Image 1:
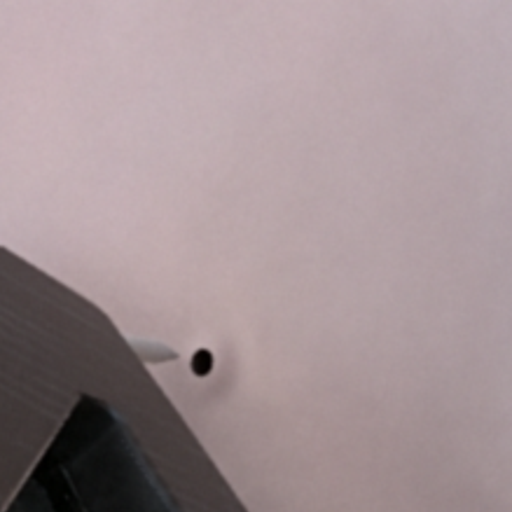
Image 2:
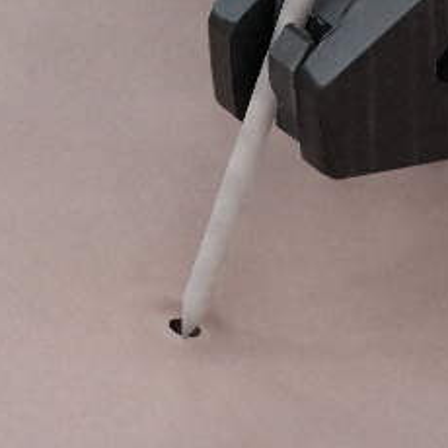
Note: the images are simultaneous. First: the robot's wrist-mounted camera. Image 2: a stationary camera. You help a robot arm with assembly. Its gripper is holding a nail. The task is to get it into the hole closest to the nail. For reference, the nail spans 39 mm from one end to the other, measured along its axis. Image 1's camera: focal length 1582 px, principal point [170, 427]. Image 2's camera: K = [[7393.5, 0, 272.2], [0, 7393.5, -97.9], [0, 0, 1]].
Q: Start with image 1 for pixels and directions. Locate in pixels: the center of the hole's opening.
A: [201, 362]
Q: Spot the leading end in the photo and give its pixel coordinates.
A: [177, 356]
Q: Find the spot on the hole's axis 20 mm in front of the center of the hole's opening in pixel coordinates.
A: [41, 332]
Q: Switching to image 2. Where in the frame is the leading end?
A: [184, 338]
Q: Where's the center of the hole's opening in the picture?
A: [184, 328]
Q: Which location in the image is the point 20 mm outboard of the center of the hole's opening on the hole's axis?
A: [261, 95]
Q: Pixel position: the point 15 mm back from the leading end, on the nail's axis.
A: [243, 165]
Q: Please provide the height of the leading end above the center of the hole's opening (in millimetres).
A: 0.5 mm
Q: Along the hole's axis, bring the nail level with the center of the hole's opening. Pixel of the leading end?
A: [182, 343]
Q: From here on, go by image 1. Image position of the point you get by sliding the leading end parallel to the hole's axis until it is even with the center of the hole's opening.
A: [181, 356]
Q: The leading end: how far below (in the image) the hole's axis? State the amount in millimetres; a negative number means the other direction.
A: -0.1
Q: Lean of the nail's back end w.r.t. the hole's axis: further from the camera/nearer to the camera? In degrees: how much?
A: further, 1°
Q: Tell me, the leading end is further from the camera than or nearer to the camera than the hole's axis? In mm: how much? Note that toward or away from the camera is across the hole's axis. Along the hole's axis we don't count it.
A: further, 2.3 mm
